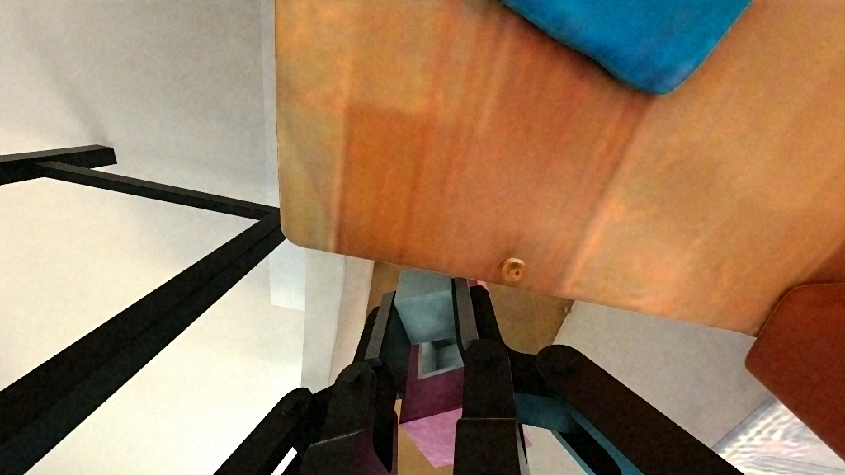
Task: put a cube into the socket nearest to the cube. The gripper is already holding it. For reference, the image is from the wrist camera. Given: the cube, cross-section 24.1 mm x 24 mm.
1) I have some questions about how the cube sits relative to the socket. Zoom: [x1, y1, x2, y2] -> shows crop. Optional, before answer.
[350, 270, 520, 440]
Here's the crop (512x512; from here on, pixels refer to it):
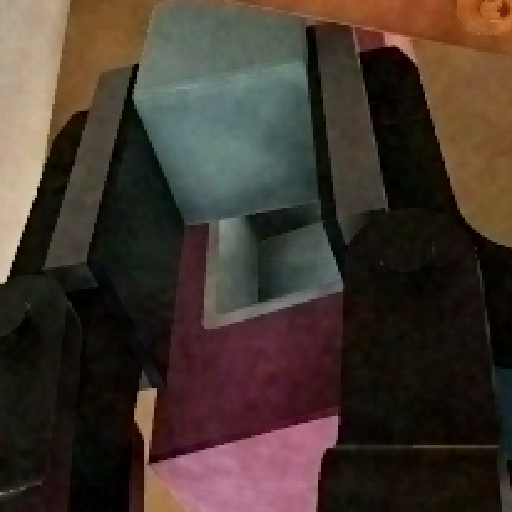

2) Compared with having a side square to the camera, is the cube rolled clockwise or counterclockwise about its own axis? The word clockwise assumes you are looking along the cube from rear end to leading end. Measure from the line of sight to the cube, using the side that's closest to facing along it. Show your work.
Across its leading end, its midline runs from x=191, y=170 to x=342, y=141
Square to the camera, that would run from x=191, y=183 to x=339, y=129
So it's rolled about 13° clockwise
Final answer: Clockwise

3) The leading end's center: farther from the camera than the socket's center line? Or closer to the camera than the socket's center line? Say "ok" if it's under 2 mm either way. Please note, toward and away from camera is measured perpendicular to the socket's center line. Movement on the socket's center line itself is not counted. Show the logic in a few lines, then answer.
Leading end at x=265, y=156, socket at x=295, y=219
Gap along the axis ≈ 7.2 mm
Pushed straight in, it lands at x=285, y=188
Its miss has a component of 31.0 px farther from the camera
Scale that way ≈ 4.54 px/mm
Offset = 31.0 / 4.54 = 6.8 mm
Final answer: Farther

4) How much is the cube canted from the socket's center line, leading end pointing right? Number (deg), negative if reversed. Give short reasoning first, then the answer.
Leading end at x=265, y=156
20 mm back along its center line: x=228, y=51
If it were straight, that would be at x=207, y=58
The difference has a component of 21.9 px right
At about 6.96 px/mm, that's 21.9 / 6.96 = 3.1 mm
Its rear end leans asin(3.1 / 20) = 9° that way, so its leading end points left
Final answer: -9
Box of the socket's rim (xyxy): [214, 134, 387, 317]
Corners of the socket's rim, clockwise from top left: x=221, y=183, x=365, y=134, x=387, y=265, x=214, y=317
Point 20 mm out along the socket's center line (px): x=236, y=122
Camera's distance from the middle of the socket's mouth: 13.4 cm
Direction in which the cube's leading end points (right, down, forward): [0.29, 0.88, 0.39]
